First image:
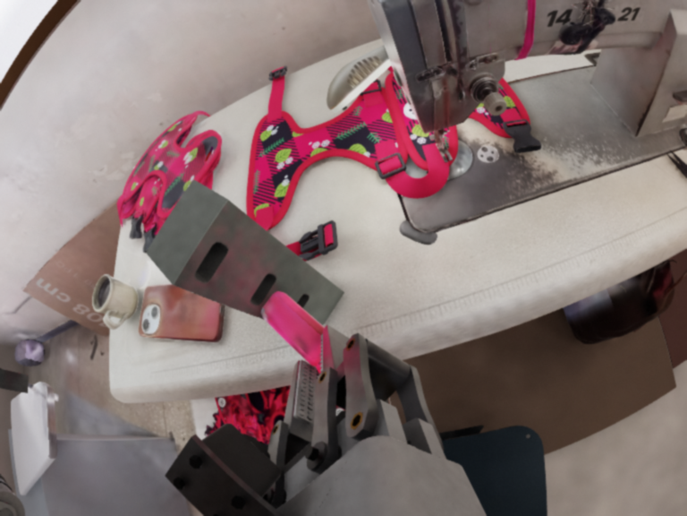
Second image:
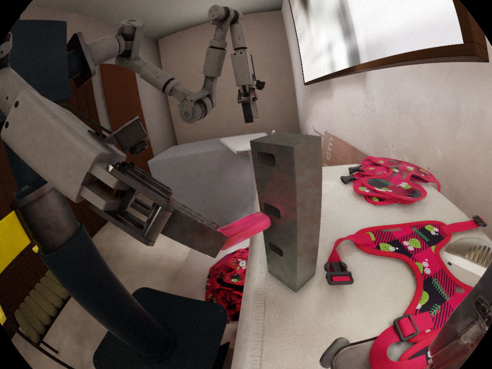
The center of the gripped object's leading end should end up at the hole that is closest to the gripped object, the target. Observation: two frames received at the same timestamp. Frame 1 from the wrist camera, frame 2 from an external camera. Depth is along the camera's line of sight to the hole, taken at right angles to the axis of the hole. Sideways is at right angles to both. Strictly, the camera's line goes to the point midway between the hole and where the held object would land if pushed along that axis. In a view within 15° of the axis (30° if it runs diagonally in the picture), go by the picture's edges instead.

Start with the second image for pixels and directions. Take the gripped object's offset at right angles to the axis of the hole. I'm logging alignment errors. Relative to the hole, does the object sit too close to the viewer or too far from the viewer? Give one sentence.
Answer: It sits too far from the viewer.
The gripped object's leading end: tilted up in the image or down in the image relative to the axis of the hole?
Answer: Down
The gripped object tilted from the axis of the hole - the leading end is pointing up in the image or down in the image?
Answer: Down
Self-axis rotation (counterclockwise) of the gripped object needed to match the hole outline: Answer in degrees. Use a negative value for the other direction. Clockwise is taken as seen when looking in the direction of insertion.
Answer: 0
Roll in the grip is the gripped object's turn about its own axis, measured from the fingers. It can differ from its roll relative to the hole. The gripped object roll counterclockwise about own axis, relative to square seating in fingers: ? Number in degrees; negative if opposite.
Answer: -13
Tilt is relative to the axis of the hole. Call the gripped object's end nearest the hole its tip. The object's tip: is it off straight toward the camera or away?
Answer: Toward, by 3°.
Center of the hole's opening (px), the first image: (263, 289)
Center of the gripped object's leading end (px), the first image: (270, 301)
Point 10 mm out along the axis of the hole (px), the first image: (272, 296)
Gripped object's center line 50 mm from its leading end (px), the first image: (317, 345)
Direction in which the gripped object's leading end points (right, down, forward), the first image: [-0.72, -0.50, 0.48]
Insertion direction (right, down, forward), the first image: [-0.77, -0.43, 0.46]
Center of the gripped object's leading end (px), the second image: (265, 217)
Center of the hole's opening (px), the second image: (271, 210)
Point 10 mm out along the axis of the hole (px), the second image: (264, 214)
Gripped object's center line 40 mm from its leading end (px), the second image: (233, 233)
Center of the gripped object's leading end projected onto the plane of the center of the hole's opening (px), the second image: (269, 215)
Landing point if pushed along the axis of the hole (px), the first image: (265, 298)
